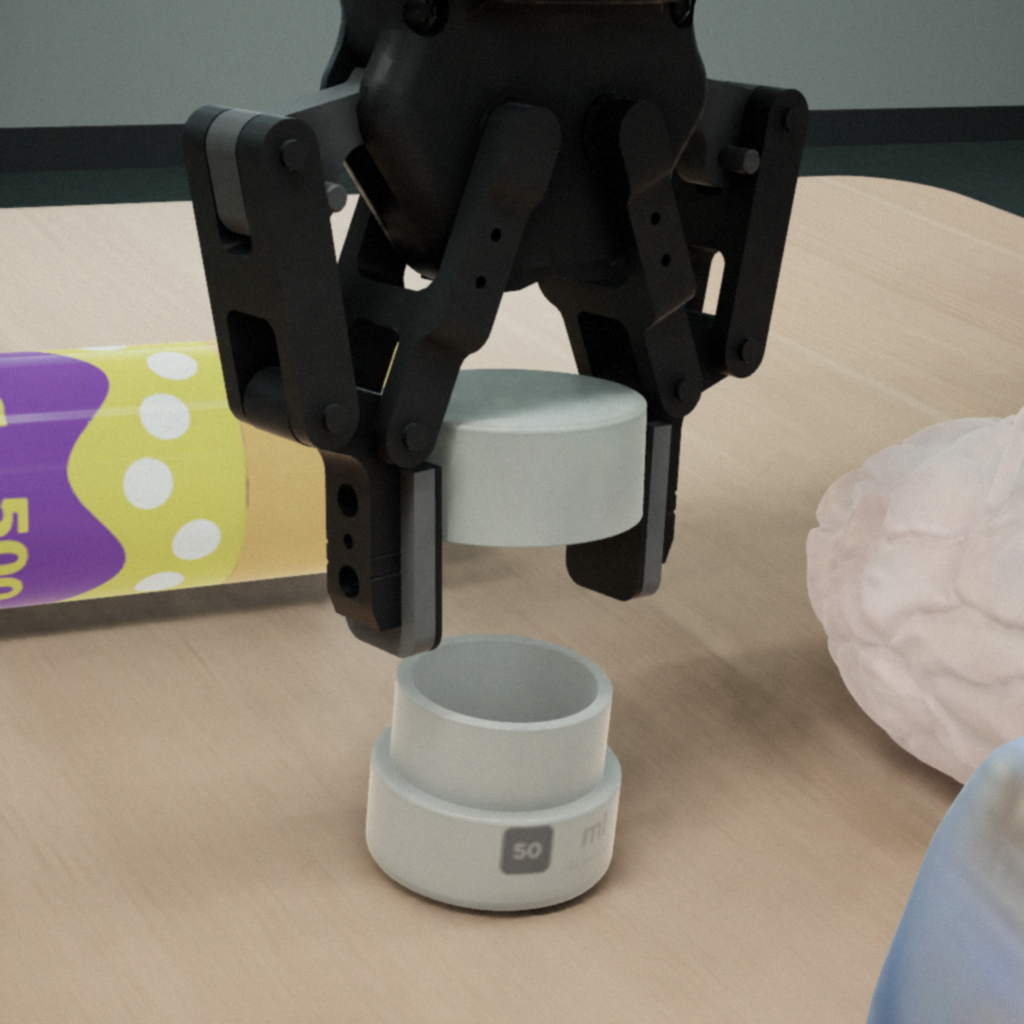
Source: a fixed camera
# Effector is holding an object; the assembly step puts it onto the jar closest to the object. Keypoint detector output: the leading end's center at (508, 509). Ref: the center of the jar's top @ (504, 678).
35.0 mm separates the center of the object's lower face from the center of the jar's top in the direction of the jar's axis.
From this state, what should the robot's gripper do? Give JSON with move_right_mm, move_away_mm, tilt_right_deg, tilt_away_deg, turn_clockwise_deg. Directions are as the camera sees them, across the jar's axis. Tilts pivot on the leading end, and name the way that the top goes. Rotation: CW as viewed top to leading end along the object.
{"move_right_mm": 2.5, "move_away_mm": -4.2, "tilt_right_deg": 4, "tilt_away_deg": -6, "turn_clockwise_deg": 0}
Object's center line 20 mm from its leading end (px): (510, 411)
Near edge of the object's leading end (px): (503, 547)
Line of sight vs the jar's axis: 64.4 degrees
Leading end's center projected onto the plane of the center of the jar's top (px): (493, 668)
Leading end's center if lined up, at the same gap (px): (520, 518)
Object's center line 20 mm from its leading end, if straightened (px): (517, 414)
